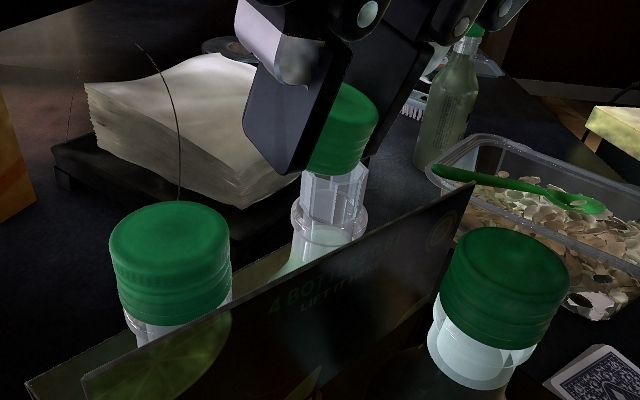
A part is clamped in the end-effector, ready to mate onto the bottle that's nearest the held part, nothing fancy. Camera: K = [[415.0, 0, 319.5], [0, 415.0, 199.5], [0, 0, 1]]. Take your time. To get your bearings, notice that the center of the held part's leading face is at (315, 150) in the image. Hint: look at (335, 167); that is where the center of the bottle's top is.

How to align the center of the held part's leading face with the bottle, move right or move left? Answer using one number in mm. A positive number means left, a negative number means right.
-6.5

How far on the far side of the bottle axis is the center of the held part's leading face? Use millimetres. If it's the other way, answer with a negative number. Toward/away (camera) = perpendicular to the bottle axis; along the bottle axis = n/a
-1.8

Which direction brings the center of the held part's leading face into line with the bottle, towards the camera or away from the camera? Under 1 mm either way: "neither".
Away

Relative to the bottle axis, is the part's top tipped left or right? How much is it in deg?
Right, 14°

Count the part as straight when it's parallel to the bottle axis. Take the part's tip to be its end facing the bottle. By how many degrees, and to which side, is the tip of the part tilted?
14° to the left

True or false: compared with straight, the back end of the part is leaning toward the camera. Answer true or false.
true

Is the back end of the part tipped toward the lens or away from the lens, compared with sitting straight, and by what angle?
Toward the lens, 6°

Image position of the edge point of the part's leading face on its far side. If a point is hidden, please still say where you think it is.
(319, 129)

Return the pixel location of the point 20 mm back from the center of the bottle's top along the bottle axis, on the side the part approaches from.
(344, 105)

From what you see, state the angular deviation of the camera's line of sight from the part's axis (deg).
58°

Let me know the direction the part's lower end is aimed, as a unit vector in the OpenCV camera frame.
[-0.33, 0.71, 0.62]

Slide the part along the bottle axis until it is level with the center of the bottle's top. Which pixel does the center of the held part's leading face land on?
(313, 168)

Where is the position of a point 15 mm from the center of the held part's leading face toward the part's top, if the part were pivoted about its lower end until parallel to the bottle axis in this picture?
(320, 101)

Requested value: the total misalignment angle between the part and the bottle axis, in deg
16°
